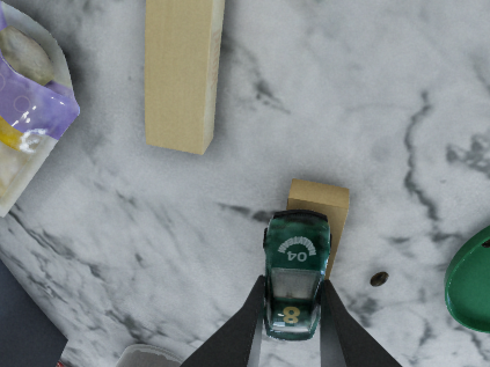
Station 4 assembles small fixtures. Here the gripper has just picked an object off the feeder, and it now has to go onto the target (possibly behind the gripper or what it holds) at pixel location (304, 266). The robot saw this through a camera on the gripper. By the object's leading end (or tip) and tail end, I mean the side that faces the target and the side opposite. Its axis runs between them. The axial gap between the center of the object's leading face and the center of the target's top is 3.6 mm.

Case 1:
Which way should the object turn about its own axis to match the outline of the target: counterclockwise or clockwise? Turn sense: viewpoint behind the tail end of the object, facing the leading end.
Clockwise
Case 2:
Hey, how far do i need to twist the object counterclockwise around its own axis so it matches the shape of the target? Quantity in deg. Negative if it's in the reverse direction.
-4
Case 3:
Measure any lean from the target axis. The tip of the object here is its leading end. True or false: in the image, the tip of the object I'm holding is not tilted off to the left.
False
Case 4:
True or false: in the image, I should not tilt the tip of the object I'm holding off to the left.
True
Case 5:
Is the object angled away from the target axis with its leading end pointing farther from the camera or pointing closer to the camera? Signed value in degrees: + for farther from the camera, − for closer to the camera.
+3
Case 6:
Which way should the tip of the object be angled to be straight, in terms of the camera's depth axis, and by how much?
Toward the camera, 3°
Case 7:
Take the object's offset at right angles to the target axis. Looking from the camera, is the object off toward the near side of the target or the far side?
Near side
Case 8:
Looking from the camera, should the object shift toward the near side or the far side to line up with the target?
Far side
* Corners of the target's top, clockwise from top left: (287, 196), (350, 208), (318, 319), (269, 310)
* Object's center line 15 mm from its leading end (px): (294, 289)
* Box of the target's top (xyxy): [269, 196, 350, 319]
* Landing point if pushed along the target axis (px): (295, 259)
